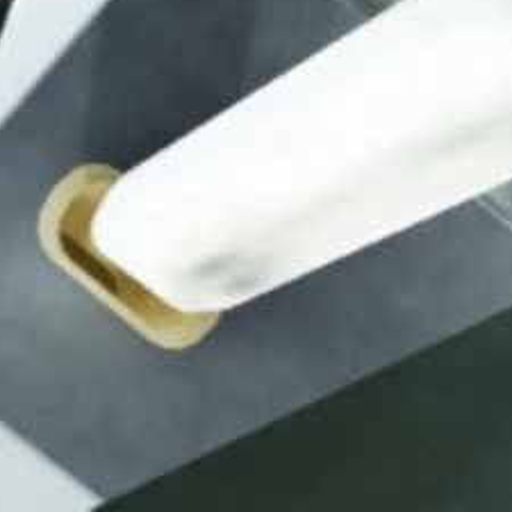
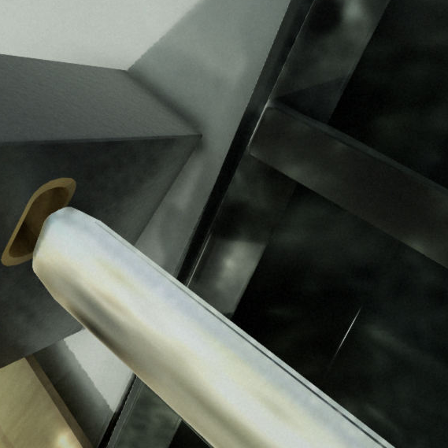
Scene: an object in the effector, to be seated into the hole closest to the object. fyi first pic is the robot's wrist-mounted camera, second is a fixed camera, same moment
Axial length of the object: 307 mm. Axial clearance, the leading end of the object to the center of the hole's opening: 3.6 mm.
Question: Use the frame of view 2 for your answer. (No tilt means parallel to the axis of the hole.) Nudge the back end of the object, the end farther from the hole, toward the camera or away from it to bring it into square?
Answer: Away from it
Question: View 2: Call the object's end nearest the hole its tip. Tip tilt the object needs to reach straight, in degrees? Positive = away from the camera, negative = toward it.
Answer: -3°
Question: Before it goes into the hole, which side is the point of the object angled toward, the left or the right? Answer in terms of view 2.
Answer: It's angled toward the left.
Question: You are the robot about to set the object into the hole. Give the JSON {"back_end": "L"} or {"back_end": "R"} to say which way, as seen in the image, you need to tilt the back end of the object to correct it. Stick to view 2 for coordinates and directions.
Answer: {"back_end": "L"}
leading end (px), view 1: x=150, y=256
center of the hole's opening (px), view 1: x=136, y=256
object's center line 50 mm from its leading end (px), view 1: x=333, y=155
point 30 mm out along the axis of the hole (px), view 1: x=258, y=239
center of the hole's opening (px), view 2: x=38, y=223
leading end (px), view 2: x=47, y=234
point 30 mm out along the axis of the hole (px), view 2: x=125, y=326
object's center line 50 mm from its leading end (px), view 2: x=240, y=395
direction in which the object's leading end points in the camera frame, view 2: [-0.75, -0.47, 0.46]
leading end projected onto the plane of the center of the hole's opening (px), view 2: x=38, y=223
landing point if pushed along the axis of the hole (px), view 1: x=137, y=258
